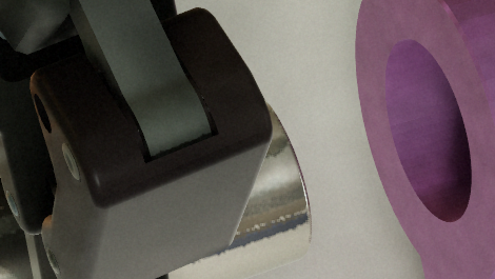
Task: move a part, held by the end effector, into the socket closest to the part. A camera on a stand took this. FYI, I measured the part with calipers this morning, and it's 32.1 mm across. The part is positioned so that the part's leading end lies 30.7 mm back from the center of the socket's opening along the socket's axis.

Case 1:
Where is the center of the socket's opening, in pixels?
[427, 130]

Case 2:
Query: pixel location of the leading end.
[273, 172]

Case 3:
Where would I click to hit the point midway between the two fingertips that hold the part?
[70, 251]

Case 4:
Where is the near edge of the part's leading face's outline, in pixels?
[301, 165]

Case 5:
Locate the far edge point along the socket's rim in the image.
[393, 140]

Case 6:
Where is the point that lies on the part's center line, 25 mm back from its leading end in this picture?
[143, 216]

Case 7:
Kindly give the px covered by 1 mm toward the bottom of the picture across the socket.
5.5

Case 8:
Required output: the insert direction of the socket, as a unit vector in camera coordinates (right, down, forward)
[0.89, -0.25, 0.38]

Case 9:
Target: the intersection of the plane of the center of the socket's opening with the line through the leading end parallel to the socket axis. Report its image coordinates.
[428, 129]

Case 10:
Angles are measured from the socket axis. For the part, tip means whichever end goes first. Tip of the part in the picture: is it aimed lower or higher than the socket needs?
higher

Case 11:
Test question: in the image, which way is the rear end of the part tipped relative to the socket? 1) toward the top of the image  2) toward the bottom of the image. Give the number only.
2

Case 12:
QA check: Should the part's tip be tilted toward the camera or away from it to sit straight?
The tip should be tilted 2° away from the camera.

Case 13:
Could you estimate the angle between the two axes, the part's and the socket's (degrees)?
3
